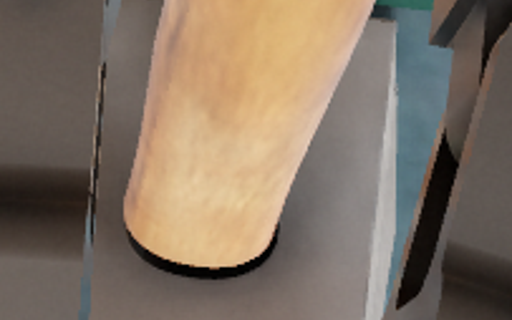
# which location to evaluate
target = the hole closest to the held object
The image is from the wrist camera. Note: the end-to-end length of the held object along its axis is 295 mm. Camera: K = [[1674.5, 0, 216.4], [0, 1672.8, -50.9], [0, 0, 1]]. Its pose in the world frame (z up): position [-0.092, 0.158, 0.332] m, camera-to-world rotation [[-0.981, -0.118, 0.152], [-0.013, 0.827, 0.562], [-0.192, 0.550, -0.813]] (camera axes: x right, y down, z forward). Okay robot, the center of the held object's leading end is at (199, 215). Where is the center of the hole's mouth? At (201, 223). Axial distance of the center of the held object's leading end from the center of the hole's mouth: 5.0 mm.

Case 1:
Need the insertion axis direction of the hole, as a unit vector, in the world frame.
[0.00, 0.86, -0.50]
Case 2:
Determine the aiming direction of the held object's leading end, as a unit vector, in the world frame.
[0.16, 0.85, -0.50]
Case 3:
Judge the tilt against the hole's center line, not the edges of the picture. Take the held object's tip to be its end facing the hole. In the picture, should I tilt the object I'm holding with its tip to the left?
No
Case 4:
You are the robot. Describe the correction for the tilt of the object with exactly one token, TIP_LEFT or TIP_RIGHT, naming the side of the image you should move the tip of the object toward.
TIP_RIGHT
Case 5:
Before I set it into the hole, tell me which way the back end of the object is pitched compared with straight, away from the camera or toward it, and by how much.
Toward the camera by 5°
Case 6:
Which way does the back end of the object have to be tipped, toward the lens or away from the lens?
Away from the lens
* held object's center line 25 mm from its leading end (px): (208, 178)
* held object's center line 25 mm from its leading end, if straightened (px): (185, 173)
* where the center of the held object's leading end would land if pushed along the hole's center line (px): (201, 223)
